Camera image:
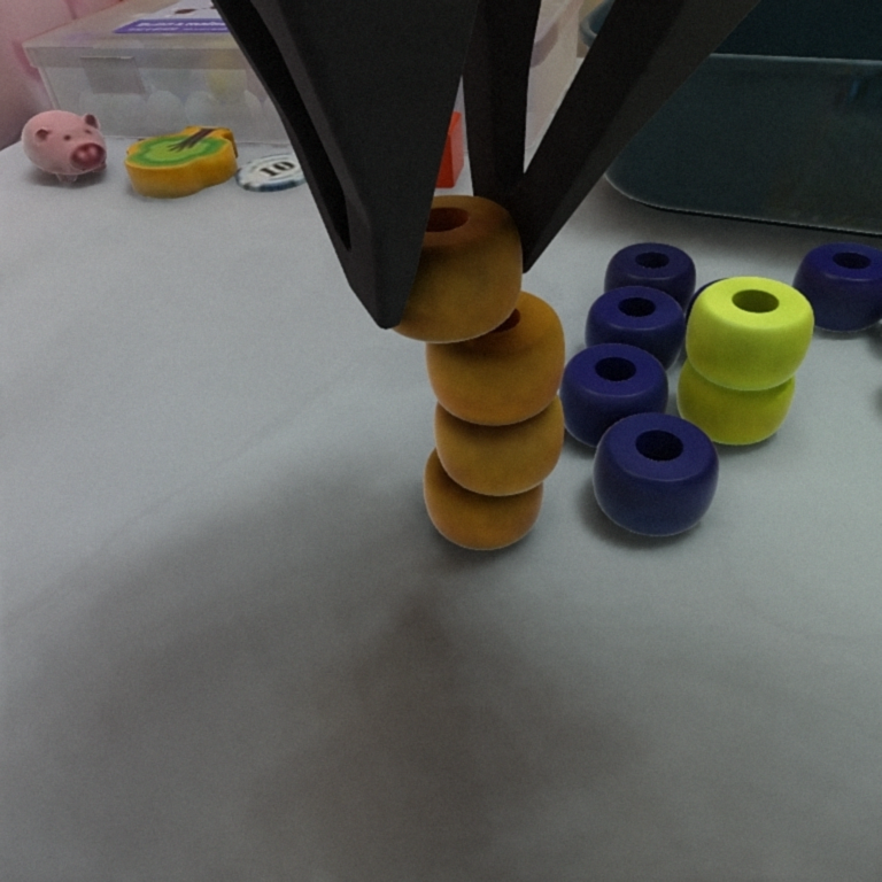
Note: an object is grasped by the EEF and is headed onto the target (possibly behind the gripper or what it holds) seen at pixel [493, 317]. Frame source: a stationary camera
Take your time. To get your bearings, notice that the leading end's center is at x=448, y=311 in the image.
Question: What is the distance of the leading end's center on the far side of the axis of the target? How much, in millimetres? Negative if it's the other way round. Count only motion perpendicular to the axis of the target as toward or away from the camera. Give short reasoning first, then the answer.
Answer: Leading end at x=448, y=311, target at x=493, y=317
Gap along the axis ≈ 3.7 mm
Pushed straight on, it lands at x=449, y=327
Its miss has a component of 7.6 px toward the camera
Scale that way ≈ 2.8 px/mm
Offset = 7.6 / 2.8 = 2.7 mm
Answer: -2.7
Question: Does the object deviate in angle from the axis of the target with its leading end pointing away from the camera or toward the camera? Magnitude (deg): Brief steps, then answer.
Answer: If it were straight, the object would be seen about 58° from end-on
It's seen about 61° from end-on
Its top leans 61 - 58 = 3° away from the camera, so its leading end points toward the camera
Answer: toward, 3°
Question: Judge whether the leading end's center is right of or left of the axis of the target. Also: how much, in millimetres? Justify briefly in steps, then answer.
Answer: Leading end at x=448, y=311, target at x=493, y=317
Gap along the axis ≈ 3.7 mm
Pushed straight on, it lands at x=449, y=327
Its miss has a component of 44.1 px left
Scale that way ≈ 5.08 px/mm
Offset = 44.1 / 5.08 = 8.7 mm
Answer: left, 8.7 mm
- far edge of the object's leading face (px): x=448, y=280
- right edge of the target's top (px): x=557, y=313
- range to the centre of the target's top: 14.5 cm
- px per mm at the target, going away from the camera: 2.8
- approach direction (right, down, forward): [0.08, 0.74, 0.67]
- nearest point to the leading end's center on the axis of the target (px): x=493, y=301
